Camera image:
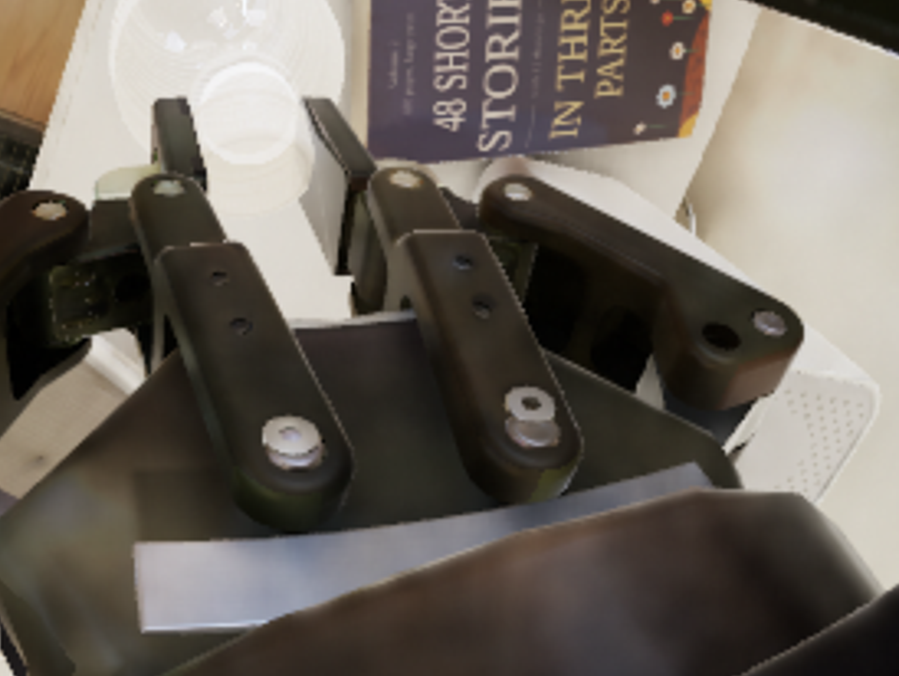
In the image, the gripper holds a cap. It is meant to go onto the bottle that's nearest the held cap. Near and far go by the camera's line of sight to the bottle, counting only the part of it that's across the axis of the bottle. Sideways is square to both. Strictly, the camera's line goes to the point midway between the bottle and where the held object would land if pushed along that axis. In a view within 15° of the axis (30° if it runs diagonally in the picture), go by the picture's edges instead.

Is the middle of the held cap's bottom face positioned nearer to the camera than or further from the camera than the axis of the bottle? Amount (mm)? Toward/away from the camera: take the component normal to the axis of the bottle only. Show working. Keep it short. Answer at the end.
Leading end at (243, 137), bottle at (250, 119)
Gap along the axis ≈ 8.0 mm
Pushed straight on, it lands at (238, 124)
Its miss has a component of 0.7 px further from the camera
Scale that way ≈ 4.3 px/mm
Offset = 0.7 / 4.3 = 0.2 mm
=> further, 0.2 mm
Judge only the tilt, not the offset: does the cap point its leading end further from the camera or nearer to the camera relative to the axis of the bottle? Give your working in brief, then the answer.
Leading end at (243, 137)
10 mm back along its center line: (250, 173)
If it were straight, that would be at (250, 155)
The difference has a component of 18.5 px further from the camera
At about 4.62 px/mm, that's 18.5 / 4.62 = 4.0 mm
Its rear end leans asin(4.0 / 10) = 24° that way, so its leading end points nearer to the camera
=> nearer
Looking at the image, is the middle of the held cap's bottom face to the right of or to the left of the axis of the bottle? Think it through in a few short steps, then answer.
Leading end at (243, 137), bottle at (250, 119)
Gap along the axis ≈ 8.0 mm
Pushed straight on, it lands at (238, 124)
Its miss has a component of 12.9 px to the left
Scale that way ≈ 4.61 px/mm
Offset = 12.9 / 4.61 = 2.8 mm
=> left
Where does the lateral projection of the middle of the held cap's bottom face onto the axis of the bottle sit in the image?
(255, 132)
